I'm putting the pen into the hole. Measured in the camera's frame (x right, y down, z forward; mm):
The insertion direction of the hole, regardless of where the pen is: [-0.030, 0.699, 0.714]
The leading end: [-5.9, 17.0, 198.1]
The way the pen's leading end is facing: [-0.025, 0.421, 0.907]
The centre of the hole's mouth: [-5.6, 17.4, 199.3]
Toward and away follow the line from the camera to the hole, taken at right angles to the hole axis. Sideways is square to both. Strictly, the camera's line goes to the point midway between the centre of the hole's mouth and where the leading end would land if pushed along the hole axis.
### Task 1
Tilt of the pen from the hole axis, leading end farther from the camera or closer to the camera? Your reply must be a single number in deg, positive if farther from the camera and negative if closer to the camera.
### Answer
19.5

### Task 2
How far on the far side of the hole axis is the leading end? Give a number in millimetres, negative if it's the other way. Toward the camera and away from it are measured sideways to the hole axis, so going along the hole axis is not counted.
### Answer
-0.5

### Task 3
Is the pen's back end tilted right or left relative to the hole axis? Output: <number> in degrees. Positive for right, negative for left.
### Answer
-0.4
